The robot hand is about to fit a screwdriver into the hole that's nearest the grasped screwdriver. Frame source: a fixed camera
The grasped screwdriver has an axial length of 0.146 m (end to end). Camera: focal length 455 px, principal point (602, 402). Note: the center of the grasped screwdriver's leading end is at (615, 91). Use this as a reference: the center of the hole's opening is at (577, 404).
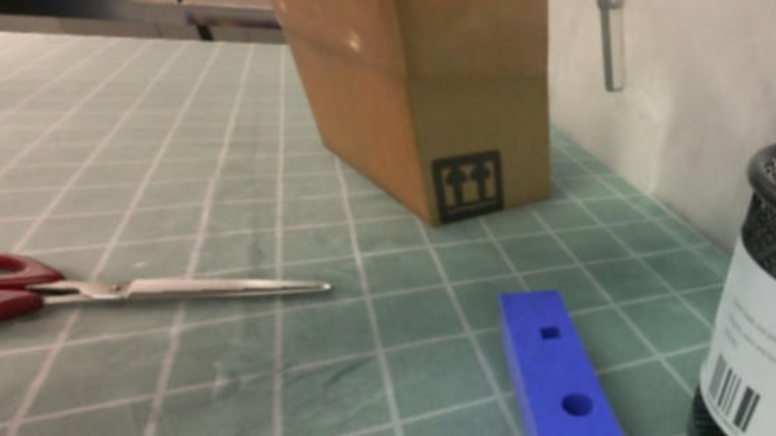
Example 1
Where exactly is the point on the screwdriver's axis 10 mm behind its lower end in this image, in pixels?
(612, 26)
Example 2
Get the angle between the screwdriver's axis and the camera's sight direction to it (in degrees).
86
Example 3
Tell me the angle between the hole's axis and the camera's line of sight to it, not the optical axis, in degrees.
46
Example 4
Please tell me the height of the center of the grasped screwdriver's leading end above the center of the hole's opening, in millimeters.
84.9
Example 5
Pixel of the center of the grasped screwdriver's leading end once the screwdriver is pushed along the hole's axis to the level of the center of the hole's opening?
(587, 397)
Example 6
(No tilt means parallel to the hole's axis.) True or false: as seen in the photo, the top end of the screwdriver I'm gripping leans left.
True
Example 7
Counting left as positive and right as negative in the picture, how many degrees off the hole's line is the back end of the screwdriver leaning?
9°
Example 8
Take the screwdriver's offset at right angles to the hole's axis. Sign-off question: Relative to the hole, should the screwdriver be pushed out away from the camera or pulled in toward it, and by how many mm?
In toward the camera, 3.7 mm
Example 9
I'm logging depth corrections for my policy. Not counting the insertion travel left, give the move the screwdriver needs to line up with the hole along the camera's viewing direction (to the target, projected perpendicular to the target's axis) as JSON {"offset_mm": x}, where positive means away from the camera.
{"offset_mm": -3.7}
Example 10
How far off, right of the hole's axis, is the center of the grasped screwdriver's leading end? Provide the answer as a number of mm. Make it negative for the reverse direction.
3.1
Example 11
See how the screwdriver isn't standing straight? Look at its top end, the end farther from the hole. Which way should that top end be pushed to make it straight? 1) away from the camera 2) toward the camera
2
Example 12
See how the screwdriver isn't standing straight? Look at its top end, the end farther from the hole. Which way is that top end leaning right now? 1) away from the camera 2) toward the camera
1
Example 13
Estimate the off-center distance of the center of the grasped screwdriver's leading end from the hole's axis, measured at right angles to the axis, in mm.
4.8
